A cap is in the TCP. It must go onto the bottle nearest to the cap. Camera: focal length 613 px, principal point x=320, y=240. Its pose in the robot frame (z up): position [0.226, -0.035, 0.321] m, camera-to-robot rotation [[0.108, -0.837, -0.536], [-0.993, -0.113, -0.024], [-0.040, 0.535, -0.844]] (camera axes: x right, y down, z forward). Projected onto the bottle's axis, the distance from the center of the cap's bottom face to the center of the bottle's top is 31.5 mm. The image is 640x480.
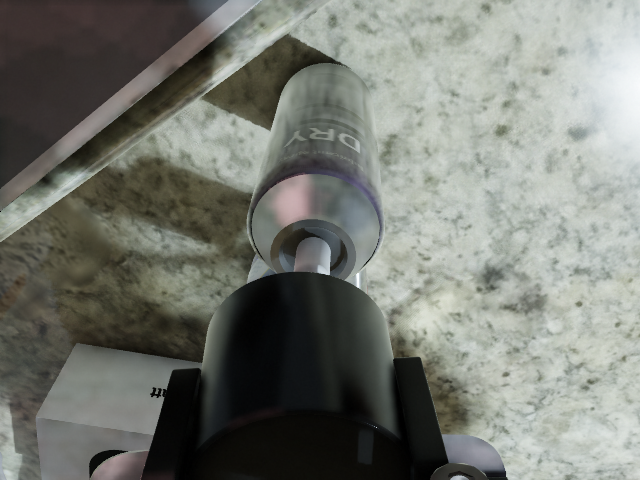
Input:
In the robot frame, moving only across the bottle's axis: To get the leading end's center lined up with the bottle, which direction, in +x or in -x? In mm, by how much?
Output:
0.3 mm -x
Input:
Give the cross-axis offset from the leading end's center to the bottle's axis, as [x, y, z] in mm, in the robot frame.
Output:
[-0.3, -2.0, 0.0]
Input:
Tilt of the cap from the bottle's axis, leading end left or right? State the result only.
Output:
Left
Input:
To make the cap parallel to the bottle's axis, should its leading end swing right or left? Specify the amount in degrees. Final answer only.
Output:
5° right
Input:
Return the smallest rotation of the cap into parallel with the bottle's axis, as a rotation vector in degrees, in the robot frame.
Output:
[-5, 1, 0]
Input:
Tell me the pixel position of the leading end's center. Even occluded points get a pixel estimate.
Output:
x=298, y=343
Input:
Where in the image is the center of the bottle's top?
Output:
x=311, y=280
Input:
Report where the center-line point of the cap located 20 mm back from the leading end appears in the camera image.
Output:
x=299, y=397
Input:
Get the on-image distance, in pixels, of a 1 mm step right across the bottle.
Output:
3.0
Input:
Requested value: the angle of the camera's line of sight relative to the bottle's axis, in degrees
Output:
36
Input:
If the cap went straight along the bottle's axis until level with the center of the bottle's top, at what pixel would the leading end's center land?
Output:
x=304, y=278
